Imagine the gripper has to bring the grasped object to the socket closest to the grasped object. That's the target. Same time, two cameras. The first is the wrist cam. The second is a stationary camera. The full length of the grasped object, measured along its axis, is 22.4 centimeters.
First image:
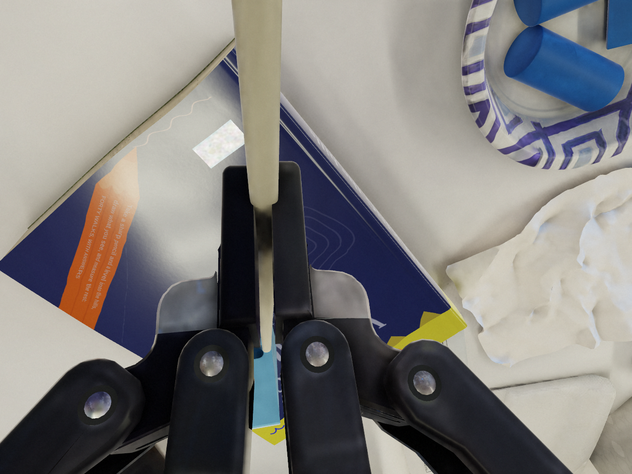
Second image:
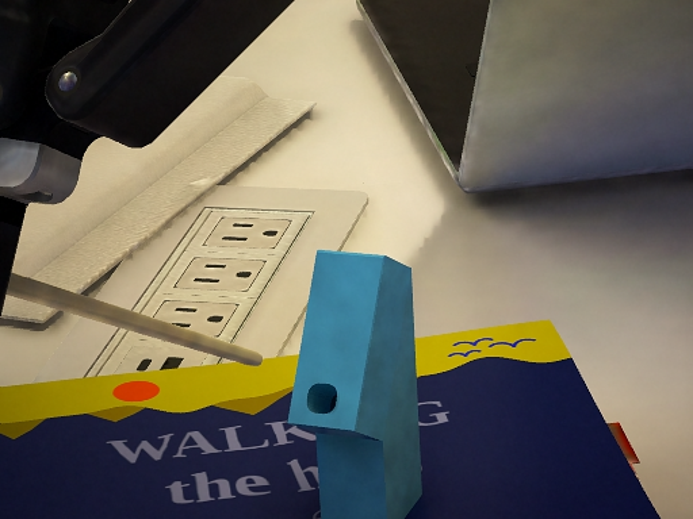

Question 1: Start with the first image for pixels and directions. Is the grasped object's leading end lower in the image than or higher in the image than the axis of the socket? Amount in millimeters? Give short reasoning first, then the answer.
Leading end at (266, 349), socket at (255, 351)
Gap along the axis ≈ 26.1 mm
Pushed straight in, it lands at (267, 358)
Its miss has a component of 7.1 px toward the bottom of the picture
Scale that way ≈ 1.83 px/mm
Offset = 7.1 / 1.83 = 3.9 mm
Answer: lower, 3.9 mm

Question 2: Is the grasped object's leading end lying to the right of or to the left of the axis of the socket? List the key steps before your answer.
Leading end at (266, 349), socket at (255, 351)
Gap along the axis ≈ 26.1 mm
Pushed straight in, it lands at (267, 358)
Its miss has a component of 11.9 px to the right
Scale that way ≈ 1.8 px/mm
Offset = 11.9 / 1.8 = 6.6 mm
Answer: right

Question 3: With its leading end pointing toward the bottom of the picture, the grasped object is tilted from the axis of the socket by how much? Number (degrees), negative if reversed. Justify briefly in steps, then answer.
Leading end at (266, 349)
50 mm back along its center line: (265, 320)
If it were straight, that would be at (265, 324)
The difference has a component of 3.8 px toward the top of the picture
At about 2.47 px/mm, that's 3.8 / 2.47 = 1.5 mm
Its back end leans asin(1.5 / 50) = 2° that way, so its leading end points toward the bottom of the picture
Answer: 2

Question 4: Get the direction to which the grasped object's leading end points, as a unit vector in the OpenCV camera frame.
[-0.09, 0.46, 0.88]

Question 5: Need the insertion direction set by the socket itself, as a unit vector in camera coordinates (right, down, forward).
[-0.09, 0.43, 0.90]

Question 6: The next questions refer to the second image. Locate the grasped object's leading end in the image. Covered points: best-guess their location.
(257, 359)

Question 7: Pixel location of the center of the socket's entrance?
(321, 398)

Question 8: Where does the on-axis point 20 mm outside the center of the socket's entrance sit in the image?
(285, 385)

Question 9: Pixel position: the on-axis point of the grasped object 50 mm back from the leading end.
(154, 328)

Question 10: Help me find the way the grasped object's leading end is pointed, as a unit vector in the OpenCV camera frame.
[0.46, 0.18, 0.87]

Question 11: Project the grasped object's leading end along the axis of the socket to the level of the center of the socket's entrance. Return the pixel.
(305, 377)
